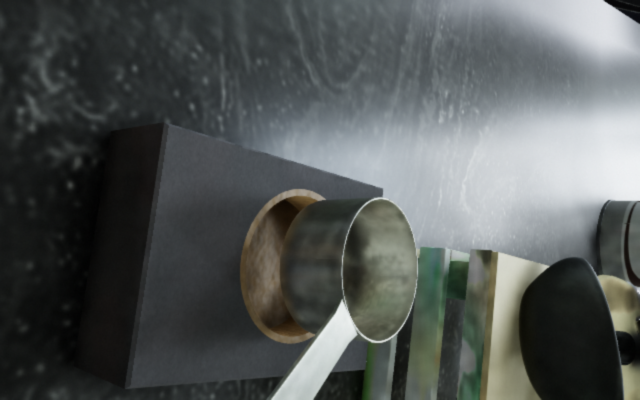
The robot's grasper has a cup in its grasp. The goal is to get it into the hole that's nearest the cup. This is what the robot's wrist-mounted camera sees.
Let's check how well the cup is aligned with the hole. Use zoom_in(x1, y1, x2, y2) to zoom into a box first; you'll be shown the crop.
zoom_in(200, 170, 430, 400)
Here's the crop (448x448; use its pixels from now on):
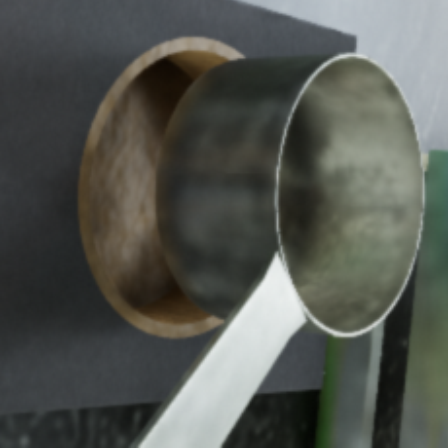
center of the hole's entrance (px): (194, 186)
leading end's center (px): (231, 188)
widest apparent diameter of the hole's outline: 275 px
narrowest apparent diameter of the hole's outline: 192 px
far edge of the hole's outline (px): (281, 195)
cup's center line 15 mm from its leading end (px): (308, 191)
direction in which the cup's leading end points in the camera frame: [-0.79, 0.04, 0.61]
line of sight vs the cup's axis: 52°
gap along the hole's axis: 7.6 mm
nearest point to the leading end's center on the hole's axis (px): (228, 190)
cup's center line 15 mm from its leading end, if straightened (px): (303, 196)
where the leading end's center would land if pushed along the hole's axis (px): (198, 184)
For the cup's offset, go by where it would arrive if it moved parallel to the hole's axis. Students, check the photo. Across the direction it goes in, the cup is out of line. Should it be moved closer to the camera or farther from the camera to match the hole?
Closer
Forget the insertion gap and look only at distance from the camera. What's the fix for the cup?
Move it toward the camera.
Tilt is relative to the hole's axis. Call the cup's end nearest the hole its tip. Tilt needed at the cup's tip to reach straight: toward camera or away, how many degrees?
Away, 4°
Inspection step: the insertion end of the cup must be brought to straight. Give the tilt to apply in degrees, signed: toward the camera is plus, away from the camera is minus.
-4°
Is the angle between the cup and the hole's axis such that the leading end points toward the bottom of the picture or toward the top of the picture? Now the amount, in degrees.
3° down
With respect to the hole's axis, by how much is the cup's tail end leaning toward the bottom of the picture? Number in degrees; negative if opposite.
-3
